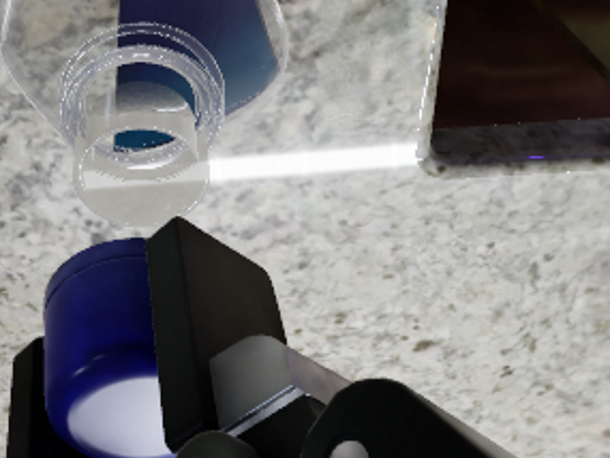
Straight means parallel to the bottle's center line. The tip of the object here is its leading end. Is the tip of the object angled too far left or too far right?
Too far left

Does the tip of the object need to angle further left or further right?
Further right

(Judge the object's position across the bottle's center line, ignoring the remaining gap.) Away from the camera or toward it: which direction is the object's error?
Away from the camera.

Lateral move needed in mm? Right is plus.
1.8 mm

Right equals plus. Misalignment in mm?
-1.8 mm

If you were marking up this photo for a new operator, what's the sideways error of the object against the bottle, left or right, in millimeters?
Left, 1.8 mm
